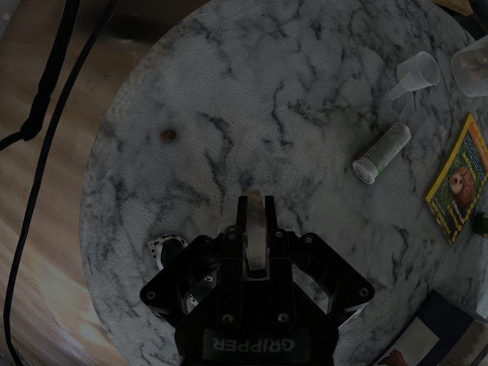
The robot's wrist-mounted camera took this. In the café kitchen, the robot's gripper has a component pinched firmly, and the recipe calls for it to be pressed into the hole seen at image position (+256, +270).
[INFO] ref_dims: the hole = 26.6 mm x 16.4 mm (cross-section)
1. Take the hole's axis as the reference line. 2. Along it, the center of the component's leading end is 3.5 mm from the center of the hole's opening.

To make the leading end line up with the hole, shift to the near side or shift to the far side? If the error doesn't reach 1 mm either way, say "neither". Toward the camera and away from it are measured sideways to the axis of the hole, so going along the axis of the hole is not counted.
Near side
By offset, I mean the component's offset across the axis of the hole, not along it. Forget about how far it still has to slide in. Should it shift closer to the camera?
Yes
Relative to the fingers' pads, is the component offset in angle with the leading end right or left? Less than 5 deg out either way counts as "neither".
neither
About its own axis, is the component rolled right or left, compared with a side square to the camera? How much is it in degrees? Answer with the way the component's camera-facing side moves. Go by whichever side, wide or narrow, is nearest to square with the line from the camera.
4 deg right
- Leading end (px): (255, 259)
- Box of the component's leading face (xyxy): [246, 248, 265, 271]
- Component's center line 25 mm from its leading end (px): (253, 243)
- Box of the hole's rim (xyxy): [246, 258, 266, 283]
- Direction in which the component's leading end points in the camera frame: [0.09, 0.82, 0.56]
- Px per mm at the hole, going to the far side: 0.9
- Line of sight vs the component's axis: 36 deg
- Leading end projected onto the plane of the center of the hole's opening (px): (255, 261)
